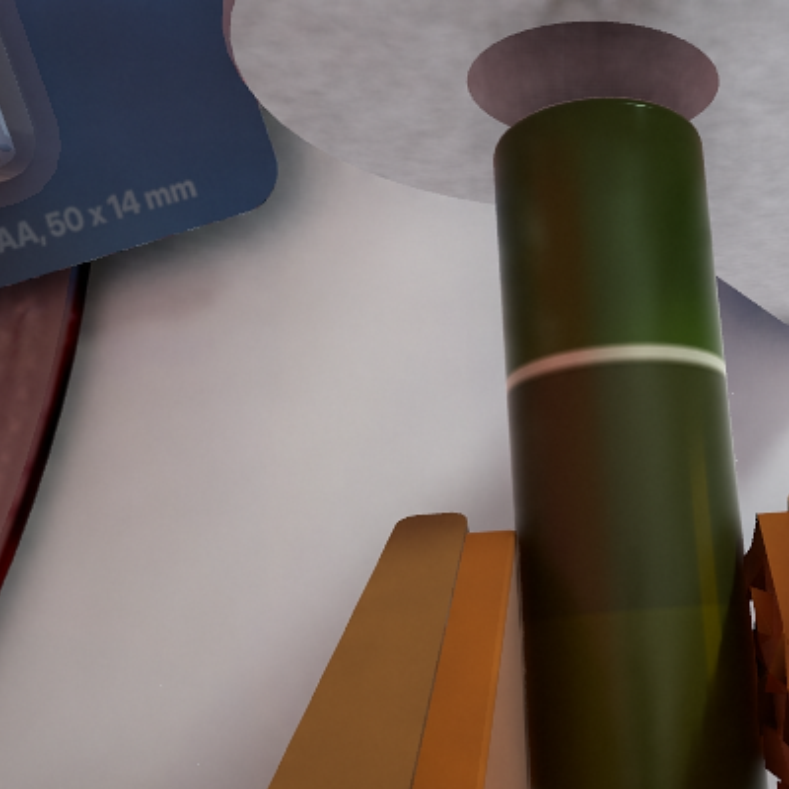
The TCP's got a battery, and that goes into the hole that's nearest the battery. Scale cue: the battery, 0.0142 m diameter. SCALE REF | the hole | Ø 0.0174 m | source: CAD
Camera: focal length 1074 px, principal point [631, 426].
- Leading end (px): [595, 127]
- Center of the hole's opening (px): [593, 88]
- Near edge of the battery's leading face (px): [594, 75]
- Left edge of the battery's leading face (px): [499, 133]
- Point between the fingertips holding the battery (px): [634, 600]
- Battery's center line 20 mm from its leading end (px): [618, 411]
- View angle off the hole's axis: 63 deg
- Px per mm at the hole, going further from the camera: 6.8
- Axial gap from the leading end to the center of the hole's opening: 3 mm
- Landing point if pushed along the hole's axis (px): [595, 83]
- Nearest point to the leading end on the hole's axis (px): [593, 131]
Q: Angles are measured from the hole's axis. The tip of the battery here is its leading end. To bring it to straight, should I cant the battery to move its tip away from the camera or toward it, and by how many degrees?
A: Tip toward the camera, 3°
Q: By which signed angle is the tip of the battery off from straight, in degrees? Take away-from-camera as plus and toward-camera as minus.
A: +3°
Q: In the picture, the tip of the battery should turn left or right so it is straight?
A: right
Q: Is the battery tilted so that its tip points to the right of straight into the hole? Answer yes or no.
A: no
